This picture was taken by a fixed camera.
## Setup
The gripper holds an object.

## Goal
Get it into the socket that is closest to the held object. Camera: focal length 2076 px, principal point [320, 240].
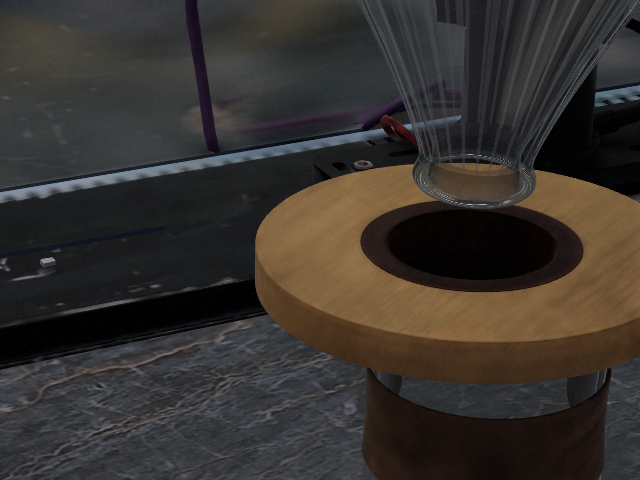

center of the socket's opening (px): [471, 243]
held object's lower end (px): [473, 181]
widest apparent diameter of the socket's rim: 168 px
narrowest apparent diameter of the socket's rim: 69 px
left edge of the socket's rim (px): [387, 238]
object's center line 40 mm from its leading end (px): [487, 45]
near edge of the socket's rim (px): [469, 279]
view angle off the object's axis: 63°
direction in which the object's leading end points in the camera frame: [-0.05, 0.87, 0.49]
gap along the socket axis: 21 mm
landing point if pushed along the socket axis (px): [470, 250]

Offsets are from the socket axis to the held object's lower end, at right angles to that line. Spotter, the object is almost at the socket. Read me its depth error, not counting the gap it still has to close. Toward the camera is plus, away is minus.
+5 mm

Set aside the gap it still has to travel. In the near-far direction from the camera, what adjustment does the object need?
Move it farther from the camera.

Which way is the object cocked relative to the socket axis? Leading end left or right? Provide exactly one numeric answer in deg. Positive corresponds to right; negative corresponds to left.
-3

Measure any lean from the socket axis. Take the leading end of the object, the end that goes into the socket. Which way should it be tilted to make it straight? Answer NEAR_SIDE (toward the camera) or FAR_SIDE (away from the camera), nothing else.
NEAR_SIDE

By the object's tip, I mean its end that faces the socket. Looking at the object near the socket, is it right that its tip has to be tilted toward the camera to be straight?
Yes
